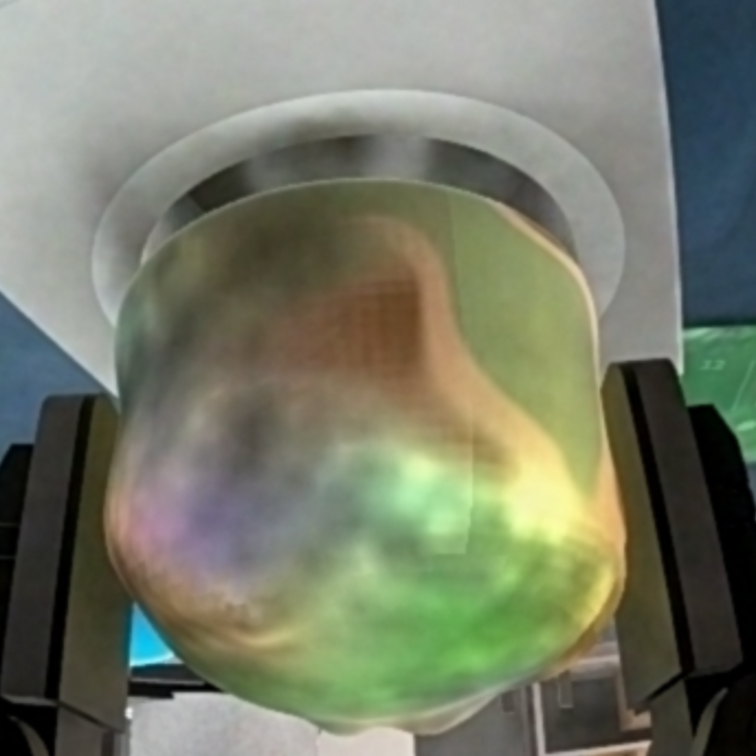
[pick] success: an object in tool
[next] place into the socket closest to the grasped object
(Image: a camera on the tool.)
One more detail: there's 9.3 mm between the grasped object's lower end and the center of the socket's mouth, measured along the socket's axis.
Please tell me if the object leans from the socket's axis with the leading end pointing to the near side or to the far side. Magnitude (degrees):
1 degree to the far side
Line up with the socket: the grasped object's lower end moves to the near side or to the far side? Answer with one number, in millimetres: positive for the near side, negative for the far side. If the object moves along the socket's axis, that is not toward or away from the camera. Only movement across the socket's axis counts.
-4
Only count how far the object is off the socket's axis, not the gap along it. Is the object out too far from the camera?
No
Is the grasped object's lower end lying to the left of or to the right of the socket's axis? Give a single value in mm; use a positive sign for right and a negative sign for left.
-1
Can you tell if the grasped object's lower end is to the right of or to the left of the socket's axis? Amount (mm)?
1 mm left
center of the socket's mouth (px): [359, 293]
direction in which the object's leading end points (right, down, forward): [-0.02, -0.79, 0.61]
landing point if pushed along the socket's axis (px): [352, 274]
